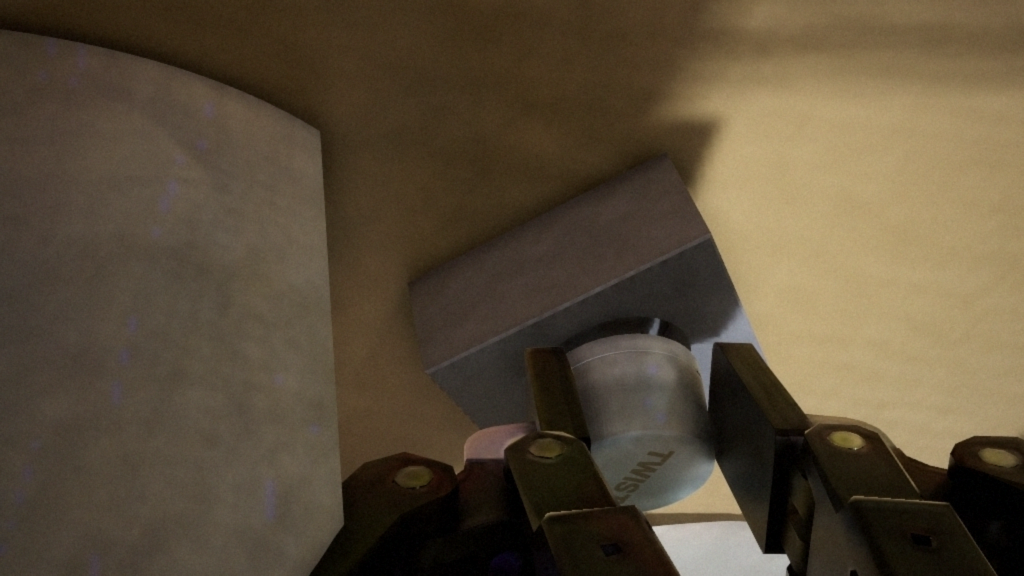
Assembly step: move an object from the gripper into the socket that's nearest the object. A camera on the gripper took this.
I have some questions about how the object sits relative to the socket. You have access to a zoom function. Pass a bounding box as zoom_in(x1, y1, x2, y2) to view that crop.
zoom_in(450, 230, 770, 550)
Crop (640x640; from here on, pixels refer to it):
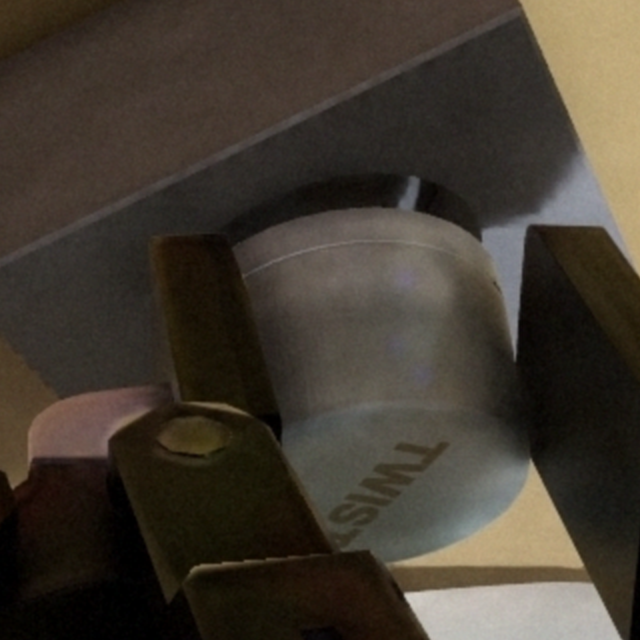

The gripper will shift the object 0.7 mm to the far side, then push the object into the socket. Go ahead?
No. Swing the object's rear end 8° right, pivoting on its leading end. Then make that move, and push it straight in.
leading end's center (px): x=340, y=307
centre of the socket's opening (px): x=327, y=283
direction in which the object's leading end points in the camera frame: [-0.08, -0.73, 0.68]
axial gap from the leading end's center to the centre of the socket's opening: 4.0 mm
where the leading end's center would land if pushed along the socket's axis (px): x=328, y=277
